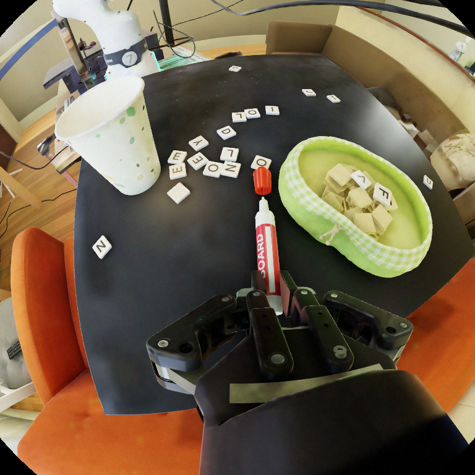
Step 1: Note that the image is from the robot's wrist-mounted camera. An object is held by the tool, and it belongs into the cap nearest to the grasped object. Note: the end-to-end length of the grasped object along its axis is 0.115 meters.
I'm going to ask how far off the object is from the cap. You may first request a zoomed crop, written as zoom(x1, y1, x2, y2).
zoom(200, 160, 300, 260)
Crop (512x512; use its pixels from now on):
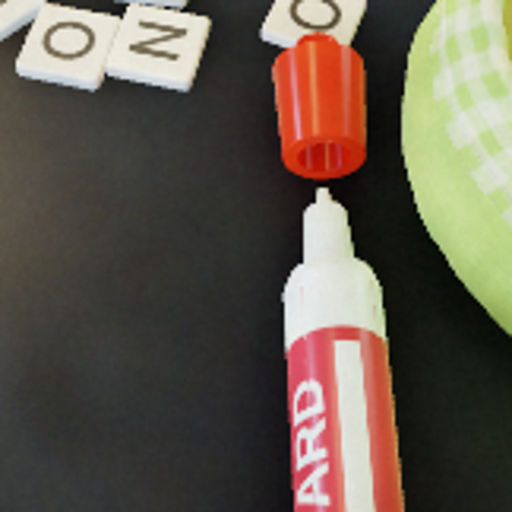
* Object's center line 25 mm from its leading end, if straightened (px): (329, 304)
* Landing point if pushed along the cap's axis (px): (321, 170)
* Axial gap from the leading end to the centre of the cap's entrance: 4.6 mm
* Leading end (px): (322, 189)

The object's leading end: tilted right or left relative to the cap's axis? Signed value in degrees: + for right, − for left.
-2

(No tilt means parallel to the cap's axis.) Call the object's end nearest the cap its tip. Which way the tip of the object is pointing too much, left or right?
It points too much to the left.
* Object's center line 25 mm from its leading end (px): (332, 293)

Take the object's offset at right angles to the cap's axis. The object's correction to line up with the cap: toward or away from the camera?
Toward
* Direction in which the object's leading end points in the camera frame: [0.00, -0.86, 0.51]

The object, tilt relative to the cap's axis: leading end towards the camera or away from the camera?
Away

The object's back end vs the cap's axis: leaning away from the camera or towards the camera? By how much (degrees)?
10° towards
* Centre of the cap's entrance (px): (324, 157)
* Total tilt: 10°
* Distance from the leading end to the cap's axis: 4.5 mm
